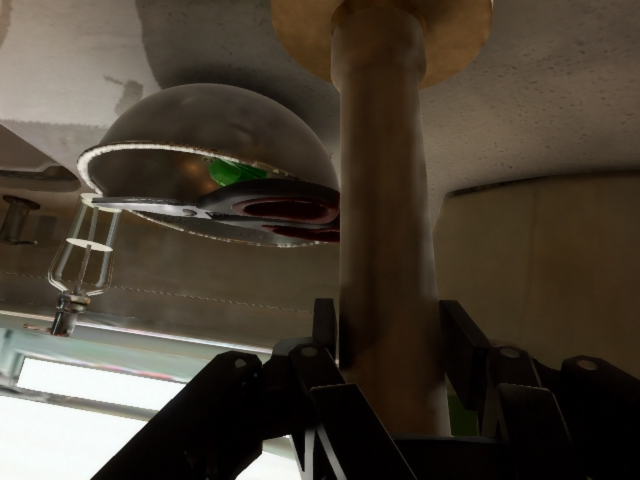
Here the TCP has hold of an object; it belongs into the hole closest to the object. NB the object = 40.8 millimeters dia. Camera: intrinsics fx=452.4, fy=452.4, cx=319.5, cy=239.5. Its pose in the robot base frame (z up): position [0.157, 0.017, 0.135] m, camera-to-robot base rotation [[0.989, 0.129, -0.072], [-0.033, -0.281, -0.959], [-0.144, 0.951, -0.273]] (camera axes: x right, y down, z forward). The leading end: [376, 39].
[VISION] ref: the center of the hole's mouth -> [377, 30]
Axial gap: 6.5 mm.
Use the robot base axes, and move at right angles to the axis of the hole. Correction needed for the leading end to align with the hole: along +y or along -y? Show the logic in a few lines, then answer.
Move right ≈ -0.3 mm, along [1.00, -0.01, 0.00]
Move farther from the camera ≈ 2.2 mm, along [-0.01, -1.00, 0.00]
y: -0.3 × -0.01 + 2.2 × -1.0 = -2.2 mm
Answer: -y
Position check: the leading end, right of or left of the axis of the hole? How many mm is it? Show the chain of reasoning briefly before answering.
Leading end at [376, 39], hole at [377, 30]
Gap along the axis ≈ 6.5 mm
Pushed straight in, it lands at [378, 26]
Its miss has a component of 0.6 px right
Scale that way ≈ 2.24 px/mm
Offset = 0.6 / 2.24 = 0.3 mm
Answer: right, 0.3 mm
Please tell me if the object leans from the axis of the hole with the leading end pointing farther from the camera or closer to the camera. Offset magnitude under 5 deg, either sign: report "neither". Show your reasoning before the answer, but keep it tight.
If it were straight, the object would be seen about 50° from end-on
It's seen about 49° from end-on
Its back end leans 50 - 49 = 1° closer to the camera, so its leading end points farther from the camera
Answer: neither
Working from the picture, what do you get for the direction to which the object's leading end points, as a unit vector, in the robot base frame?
[-0.14, -0.02, -0.99]
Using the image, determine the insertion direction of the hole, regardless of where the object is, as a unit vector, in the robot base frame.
[0.00, 0.00, -1.00]
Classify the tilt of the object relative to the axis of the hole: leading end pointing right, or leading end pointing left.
left
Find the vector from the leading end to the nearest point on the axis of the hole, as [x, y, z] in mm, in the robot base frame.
[-0.3, -2.2, 0.0]
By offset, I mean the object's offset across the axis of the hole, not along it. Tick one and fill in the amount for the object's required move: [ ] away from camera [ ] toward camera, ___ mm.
Away from camera, 2.2 mm
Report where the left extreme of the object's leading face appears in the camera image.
[331, 39]
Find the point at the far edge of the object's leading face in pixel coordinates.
[372, 68]
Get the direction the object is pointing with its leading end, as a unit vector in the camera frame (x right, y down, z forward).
[0.00, -0.95, 0.30]
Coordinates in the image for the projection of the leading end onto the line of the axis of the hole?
[375, 42]
